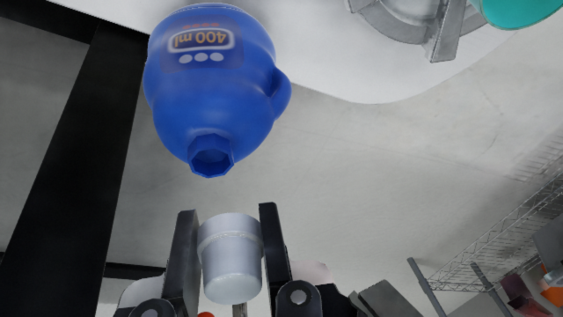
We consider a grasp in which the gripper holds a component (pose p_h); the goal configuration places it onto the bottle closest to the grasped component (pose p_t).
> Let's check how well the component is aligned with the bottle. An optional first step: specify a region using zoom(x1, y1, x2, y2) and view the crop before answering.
zoom(140, 80, 360, 300)
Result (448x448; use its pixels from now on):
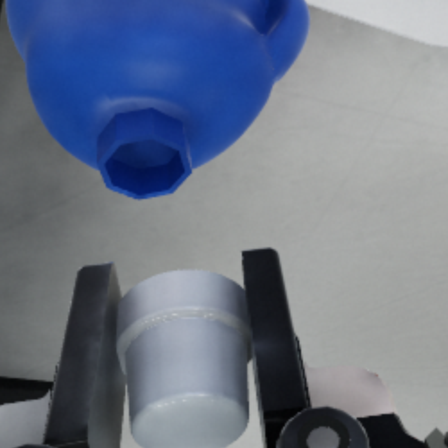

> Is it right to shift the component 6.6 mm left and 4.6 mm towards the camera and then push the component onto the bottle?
No. Swing the component's rear end 4° away from the camera, pivoting on its leading end. Then make that move, and guide it straight on.
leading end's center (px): (184, 312)
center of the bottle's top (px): (145, 168)
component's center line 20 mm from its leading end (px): (190, 409)
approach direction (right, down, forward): [-0.15, -0.70, 0.70]
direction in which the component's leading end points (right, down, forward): [-0.15, -0.65, 0.75]
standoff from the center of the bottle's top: 33.4 mm
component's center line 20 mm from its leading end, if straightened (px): (190, 414)
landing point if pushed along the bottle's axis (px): (176, 182)
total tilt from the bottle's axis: 4°
